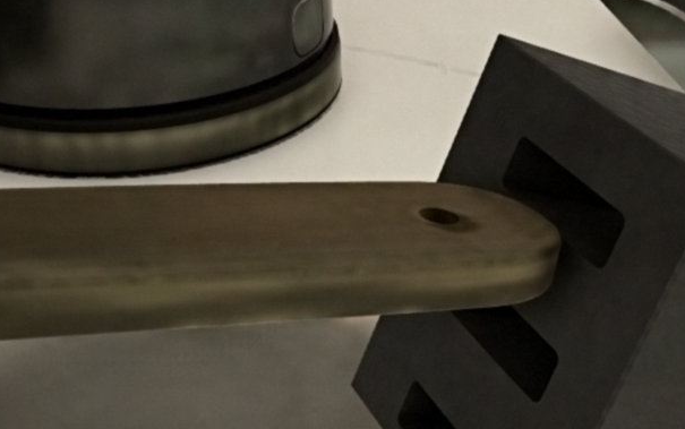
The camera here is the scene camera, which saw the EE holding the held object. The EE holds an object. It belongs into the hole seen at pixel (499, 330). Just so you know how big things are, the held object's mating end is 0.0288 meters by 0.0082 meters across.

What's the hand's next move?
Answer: Swing the object's rear end 11 degrees up in the image and 3 degrees towards the camera, pivoting on its leading end. Twist it 4 degrees clockwise, as seen from its rear end. Move the object 15 mm down in the image and 7 mm away from the camera. Then guide it straight in.
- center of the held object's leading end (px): [538, 237]
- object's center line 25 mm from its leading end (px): [394, 244]
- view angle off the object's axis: 54 degrees
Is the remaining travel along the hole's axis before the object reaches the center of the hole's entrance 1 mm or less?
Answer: yes
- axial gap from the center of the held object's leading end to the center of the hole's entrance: 1 mm
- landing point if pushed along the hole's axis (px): [543, 238]
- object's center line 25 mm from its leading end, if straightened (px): [402, 211]
